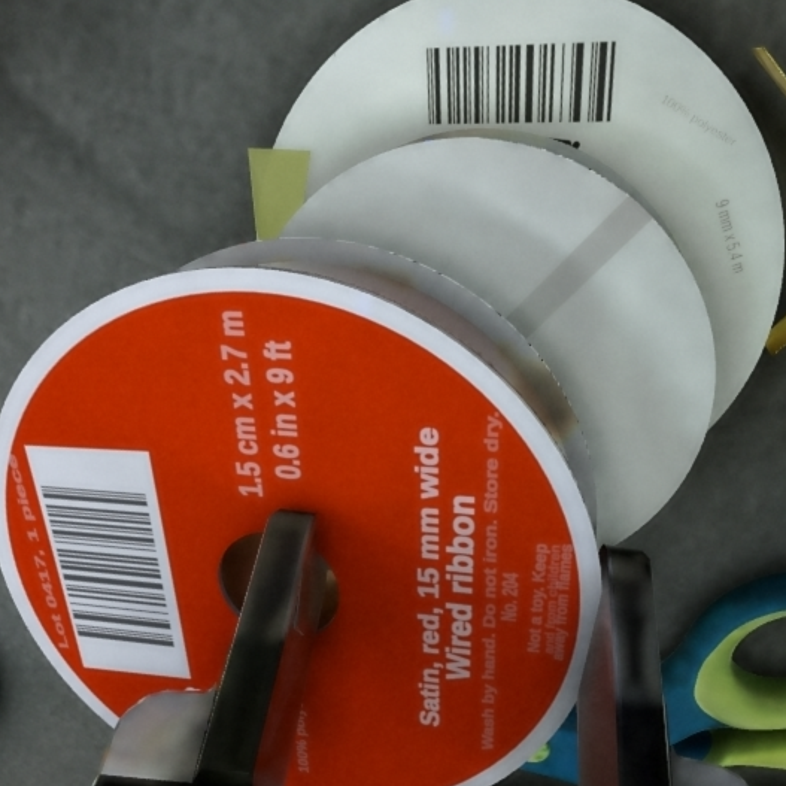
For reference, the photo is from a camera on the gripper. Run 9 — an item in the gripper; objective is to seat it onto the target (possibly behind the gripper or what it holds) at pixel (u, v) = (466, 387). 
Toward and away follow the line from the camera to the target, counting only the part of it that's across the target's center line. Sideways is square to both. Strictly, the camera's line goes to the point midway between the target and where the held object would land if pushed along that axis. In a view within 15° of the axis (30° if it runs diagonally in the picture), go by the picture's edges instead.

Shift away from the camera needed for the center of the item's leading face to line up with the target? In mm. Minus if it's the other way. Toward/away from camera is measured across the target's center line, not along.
-33.0
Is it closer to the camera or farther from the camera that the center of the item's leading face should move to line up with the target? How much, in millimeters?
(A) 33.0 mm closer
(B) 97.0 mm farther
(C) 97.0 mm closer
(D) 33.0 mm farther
A
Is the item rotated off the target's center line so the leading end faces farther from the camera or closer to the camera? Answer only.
Farther
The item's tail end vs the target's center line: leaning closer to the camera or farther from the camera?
Closer
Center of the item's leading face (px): (326, 508)
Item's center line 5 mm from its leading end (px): (318, 521)
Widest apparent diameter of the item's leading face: 536 px
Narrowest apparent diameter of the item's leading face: 450 px
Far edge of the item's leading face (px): (241, 680)
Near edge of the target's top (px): (590, 163)
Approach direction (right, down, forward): [0.19, -0.43, 0.88]
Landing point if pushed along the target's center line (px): (336, 492)
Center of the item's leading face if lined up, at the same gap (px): (461, 400)
